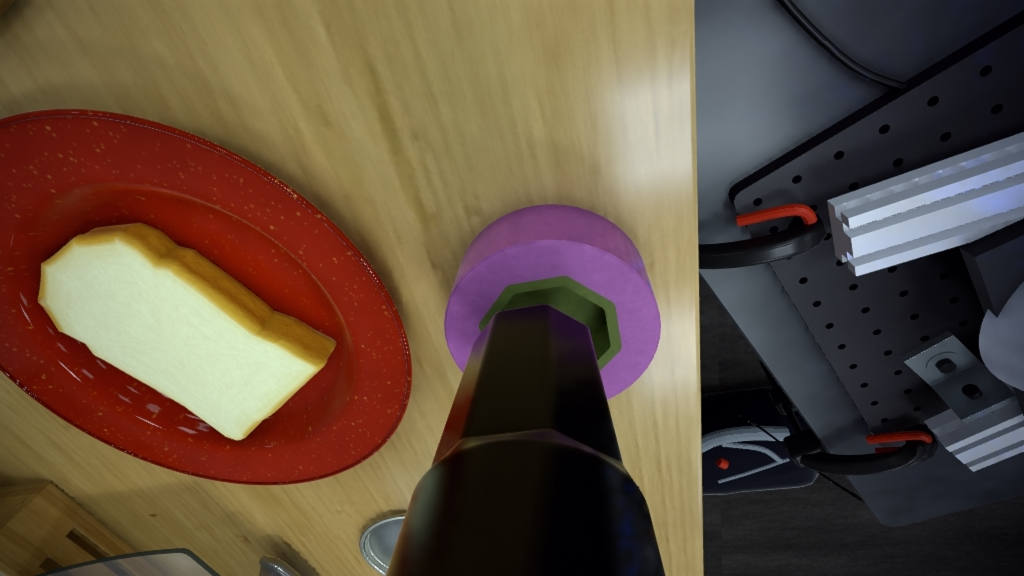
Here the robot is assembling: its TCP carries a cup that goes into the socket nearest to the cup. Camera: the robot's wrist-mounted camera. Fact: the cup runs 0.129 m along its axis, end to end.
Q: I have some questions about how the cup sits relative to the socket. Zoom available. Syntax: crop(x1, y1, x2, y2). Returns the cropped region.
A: crop(280, 6, 850, 576)
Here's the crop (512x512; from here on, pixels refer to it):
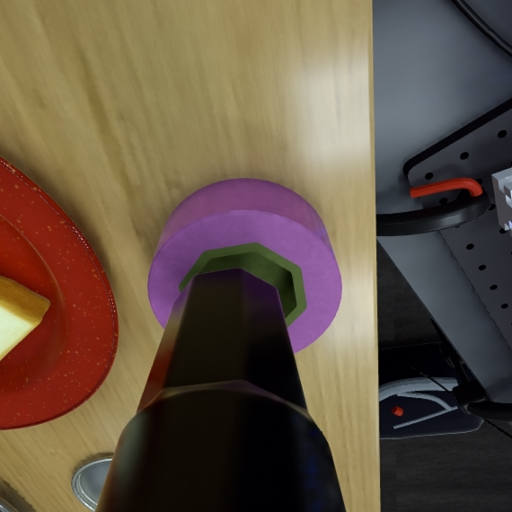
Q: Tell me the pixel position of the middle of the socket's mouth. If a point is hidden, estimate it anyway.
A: (242,297)
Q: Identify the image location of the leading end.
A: (228,311)
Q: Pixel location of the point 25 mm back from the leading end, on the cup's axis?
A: (227,349)
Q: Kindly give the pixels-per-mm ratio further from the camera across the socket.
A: 1.5
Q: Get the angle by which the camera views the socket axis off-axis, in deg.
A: 39°
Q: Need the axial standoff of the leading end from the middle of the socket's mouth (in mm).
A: 20.6 mm
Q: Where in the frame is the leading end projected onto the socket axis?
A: (242,323)
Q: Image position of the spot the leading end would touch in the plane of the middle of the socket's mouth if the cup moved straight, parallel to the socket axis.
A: (229,285)
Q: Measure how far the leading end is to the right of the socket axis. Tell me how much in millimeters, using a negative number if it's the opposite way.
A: -7.0
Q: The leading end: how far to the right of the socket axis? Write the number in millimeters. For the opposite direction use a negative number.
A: -7.0
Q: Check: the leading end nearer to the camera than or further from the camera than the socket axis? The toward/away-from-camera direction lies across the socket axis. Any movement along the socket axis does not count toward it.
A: Nearer
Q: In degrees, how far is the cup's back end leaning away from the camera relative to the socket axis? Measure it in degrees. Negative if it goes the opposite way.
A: 0
